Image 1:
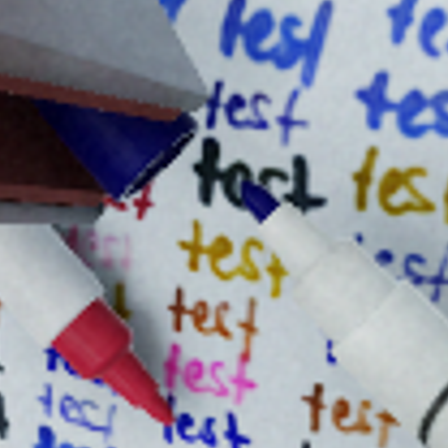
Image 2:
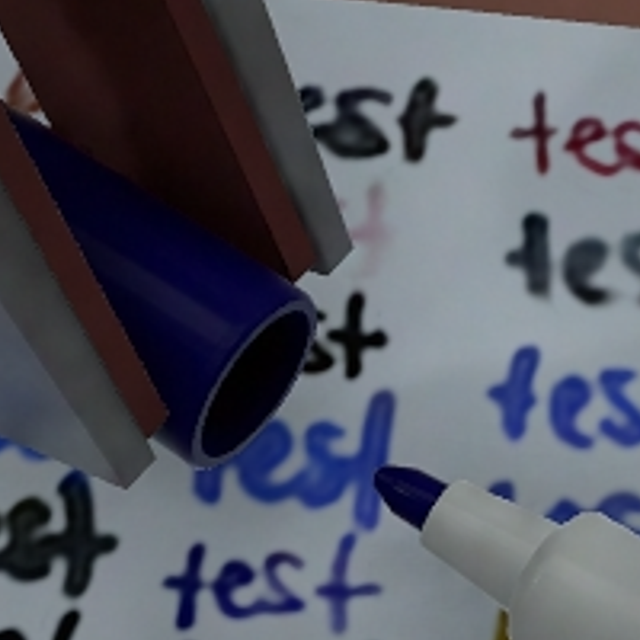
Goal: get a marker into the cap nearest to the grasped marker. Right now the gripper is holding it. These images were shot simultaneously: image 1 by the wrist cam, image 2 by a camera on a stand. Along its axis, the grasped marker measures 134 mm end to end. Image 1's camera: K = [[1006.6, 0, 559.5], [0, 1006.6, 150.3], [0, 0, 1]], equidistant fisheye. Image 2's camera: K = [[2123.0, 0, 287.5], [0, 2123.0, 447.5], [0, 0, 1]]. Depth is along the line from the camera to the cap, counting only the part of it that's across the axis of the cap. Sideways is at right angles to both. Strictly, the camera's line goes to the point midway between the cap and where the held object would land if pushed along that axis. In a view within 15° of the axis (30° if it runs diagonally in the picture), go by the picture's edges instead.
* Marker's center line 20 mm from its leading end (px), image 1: (334, 280)
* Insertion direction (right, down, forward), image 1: [-0.67, -0.73, -0.14]
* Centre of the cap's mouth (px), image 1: (159, 165)
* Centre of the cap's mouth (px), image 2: (256, 384)
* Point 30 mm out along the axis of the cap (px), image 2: (572, 599)
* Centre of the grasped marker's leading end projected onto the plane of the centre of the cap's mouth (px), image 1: (199, 134)
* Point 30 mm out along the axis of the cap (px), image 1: (304, 321)
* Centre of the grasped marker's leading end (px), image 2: (372, 471)
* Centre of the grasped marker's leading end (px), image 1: (240, 180)
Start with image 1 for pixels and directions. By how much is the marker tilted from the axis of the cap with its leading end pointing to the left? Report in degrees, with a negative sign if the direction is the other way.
0
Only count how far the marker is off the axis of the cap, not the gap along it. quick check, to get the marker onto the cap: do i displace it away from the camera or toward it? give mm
toward the camera, 5.9 mm
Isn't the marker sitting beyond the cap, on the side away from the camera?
Yes
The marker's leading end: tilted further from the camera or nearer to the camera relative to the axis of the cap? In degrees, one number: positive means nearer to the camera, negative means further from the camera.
-4
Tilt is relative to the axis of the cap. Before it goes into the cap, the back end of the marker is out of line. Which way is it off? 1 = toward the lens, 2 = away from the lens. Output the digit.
1
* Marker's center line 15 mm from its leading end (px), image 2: (528, 564)
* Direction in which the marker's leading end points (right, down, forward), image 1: [-0.68, -0.73, -0.08]
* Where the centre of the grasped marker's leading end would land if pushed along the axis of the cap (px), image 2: (284, 411)
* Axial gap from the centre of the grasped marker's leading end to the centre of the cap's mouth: 9.2 mm
